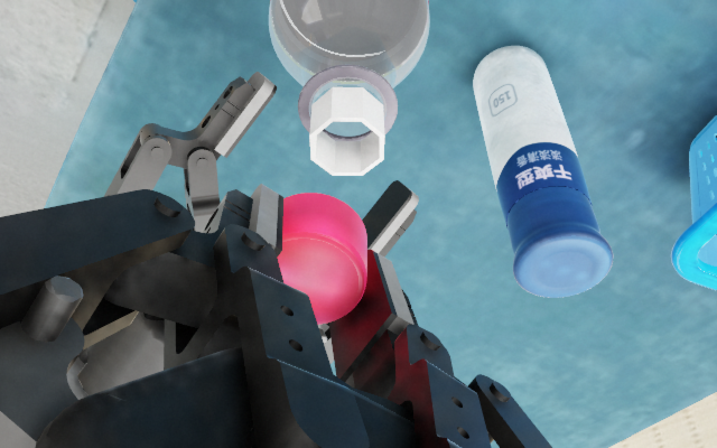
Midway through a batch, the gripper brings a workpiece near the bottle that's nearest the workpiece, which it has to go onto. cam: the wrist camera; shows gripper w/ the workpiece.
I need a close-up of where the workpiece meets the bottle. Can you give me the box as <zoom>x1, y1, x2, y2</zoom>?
<zoom>180, 70, 440, 330</zoom>
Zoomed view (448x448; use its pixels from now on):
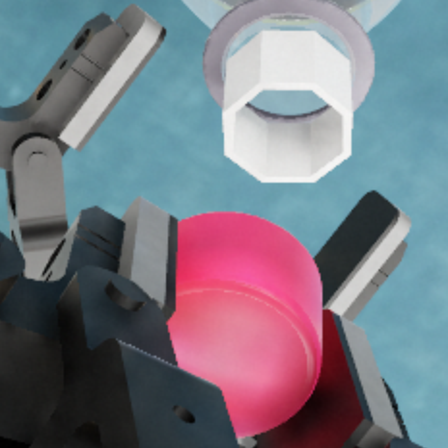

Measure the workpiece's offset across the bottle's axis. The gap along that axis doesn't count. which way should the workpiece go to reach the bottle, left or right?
right

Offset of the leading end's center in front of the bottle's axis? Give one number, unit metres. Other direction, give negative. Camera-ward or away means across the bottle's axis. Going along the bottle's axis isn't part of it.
-0.0038

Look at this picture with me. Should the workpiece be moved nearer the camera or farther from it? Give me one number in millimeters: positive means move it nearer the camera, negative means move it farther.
+3.8 mm

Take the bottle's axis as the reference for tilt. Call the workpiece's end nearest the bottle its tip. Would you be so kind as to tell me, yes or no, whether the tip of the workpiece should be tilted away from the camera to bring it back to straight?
No

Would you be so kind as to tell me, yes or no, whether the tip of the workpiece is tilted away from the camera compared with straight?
Yes

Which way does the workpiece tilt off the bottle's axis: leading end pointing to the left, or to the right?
Right

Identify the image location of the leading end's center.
(228, 293)

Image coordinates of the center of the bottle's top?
(287, 134)

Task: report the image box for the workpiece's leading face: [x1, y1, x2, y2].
[134, 211, 322, 368]

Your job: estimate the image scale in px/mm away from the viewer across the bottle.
4.4

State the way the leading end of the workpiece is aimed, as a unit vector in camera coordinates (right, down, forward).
[0.02, -0.52, 0.85]

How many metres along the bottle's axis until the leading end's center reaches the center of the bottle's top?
0.0361 m

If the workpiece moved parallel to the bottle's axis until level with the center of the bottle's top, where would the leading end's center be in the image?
(237, 148)
